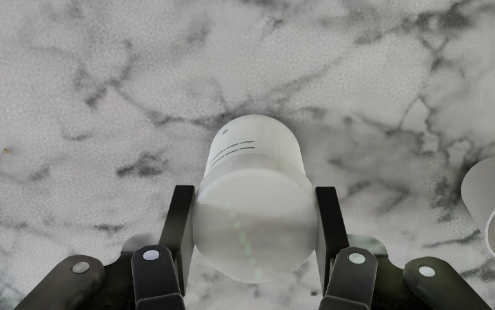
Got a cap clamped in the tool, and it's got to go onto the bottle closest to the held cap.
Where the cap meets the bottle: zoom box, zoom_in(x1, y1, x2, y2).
zoom_in(110, 20, 390, 300)
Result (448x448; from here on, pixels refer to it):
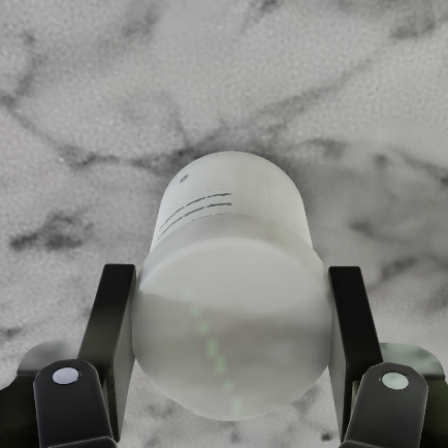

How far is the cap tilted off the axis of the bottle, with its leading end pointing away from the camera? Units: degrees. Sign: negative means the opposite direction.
-2

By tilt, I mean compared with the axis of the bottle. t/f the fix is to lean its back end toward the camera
true

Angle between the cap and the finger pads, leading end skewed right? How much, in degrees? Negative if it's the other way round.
0

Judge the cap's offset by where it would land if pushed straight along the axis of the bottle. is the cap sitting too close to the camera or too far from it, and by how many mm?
too close to the camera, 19 mm

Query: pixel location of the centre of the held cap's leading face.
(233, 303)

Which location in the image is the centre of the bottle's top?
(230, 354)

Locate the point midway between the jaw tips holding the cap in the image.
(233, 296)

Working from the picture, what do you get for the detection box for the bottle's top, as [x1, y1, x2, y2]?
[151, 284, 309, 420]

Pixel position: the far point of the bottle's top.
(228, 421)

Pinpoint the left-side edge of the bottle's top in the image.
(150, 352)

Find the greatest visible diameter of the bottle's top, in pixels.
158 px

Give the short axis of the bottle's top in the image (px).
136 px

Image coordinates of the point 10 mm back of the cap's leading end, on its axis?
(232, 324)

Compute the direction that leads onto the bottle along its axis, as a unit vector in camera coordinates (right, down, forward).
[0.02, -0.37, 0.93]

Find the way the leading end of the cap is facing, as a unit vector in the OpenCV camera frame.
[0.03, -0.39, 0.92]

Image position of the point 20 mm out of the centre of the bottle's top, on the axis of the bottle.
(228, 400)

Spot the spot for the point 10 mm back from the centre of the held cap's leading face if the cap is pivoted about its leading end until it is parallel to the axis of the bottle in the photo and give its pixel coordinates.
(232, 323)

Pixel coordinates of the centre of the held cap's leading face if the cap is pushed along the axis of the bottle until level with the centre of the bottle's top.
(233, 287)
